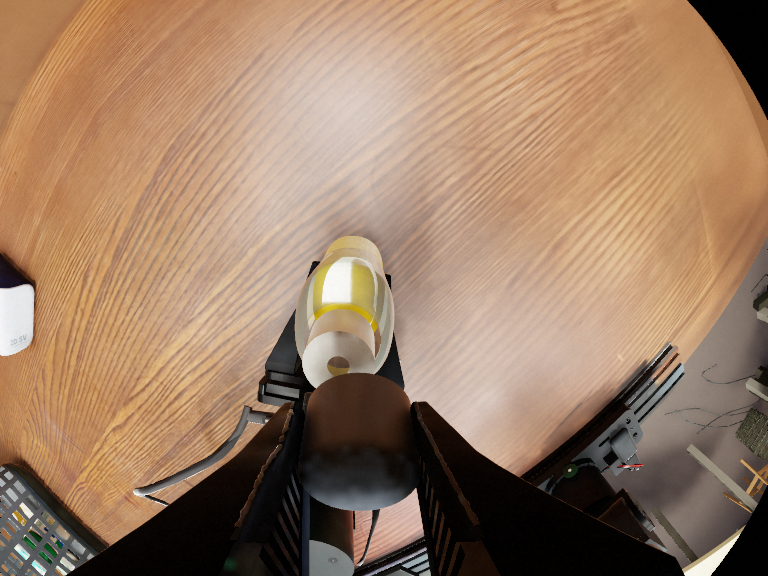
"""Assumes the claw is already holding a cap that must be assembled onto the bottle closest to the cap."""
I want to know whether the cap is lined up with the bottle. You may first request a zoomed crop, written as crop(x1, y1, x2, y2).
crop(230, 280, 510, 560)
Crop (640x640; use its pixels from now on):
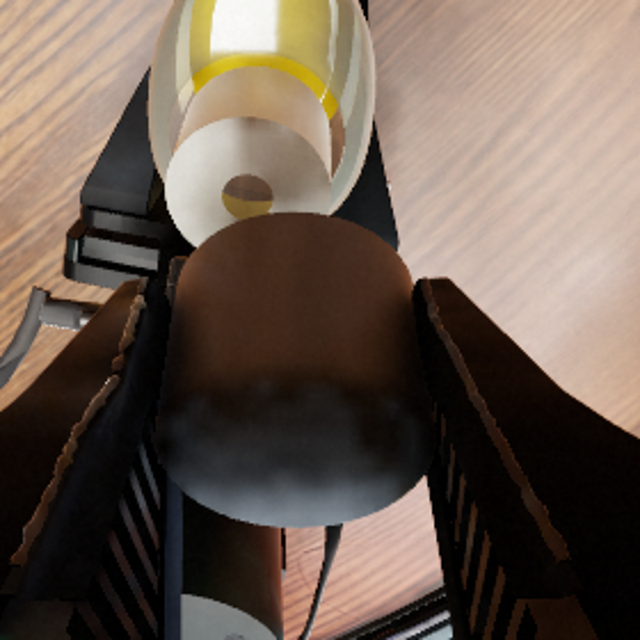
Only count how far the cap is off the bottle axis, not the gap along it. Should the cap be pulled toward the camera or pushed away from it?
pulled
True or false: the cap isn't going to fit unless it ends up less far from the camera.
True
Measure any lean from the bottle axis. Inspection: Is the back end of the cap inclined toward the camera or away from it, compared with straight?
The back end is inclined 8° away from the camera.
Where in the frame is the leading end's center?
x=295, y=306
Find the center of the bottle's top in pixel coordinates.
x=247, y=197
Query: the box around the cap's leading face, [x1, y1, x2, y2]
[176, 212, 415, 384]
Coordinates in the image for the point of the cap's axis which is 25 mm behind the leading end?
x=295, y=454
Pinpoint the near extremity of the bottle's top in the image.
x=252, y=118
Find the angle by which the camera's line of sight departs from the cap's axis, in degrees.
43 degrees
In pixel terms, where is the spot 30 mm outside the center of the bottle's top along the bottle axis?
x=232, y=306
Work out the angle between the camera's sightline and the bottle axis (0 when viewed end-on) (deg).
27 degrees
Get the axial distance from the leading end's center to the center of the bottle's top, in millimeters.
21 mm
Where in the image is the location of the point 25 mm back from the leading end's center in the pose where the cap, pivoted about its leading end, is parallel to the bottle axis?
x=294, y=433
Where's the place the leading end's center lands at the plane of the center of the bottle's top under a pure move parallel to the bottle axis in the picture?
x=296, y=231
